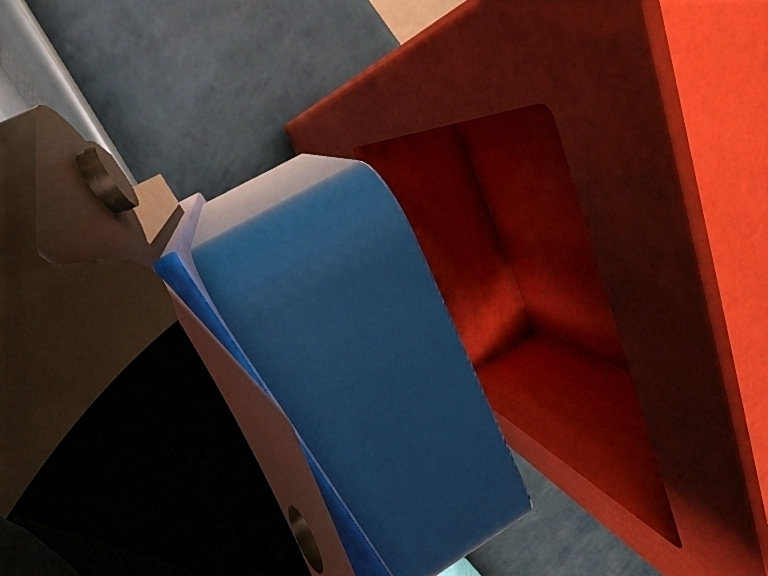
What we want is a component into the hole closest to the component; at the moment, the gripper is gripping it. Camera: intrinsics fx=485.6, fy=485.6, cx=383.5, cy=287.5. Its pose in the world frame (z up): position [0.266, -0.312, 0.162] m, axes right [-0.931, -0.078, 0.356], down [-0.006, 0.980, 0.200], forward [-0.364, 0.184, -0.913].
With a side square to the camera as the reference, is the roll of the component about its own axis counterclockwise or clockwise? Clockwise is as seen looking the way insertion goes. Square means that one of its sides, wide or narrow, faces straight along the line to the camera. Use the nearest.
clockwise
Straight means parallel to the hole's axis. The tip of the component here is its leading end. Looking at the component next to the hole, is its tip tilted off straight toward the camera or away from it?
Its tip is tilted off toward the camera.
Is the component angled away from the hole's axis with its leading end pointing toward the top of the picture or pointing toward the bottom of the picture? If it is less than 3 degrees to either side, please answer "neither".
neither
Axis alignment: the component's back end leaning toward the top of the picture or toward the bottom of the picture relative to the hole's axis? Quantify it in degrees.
1 degree up
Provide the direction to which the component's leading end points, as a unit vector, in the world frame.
[-0.85, -0.52, 0.08]
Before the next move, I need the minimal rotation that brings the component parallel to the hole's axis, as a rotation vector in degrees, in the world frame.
[2, -4, -1]
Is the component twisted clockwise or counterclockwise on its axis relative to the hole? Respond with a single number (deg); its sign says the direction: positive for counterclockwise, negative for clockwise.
-3
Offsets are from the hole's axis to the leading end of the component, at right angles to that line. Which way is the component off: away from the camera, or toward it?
away
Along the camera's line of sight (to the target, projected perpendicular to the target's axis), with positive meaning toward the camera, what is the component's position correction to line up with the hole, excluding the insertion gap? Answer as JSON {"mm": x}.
{"mm": 4}
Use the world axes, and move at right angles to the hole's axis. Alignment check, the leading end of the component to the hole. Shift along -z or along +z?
+z
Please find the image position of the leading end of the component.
(400, 308)
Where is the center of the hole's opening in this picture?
(481, 307)
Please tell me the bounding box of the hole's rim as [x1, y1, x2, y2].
[351, 100, 684, 553]
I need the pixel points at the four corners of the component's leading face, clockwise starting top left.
(297, 152), (383, 161), (547, 532), (406, 365)
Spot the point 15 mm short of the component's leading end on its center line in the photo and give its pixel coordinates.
(328, 350)
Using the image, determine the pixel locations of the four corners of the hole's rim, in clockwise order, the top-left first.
(351, 148), (549, 100), (684, 553), (457, 381)
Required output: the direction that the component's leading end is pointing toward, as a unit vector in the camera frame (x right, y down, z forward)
[0.86, -0.49, 0.14]
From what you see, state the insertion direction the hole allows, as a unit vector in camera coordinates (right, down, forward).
[0.84, -0.49, 0.22]
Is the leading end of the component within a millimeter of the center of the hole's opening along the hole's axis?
no
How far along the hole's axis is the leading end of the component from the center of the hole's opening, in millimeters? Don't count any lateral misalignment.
12 mm
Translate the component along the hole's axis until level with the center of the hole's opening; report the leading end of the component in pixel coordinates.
(453, 276)
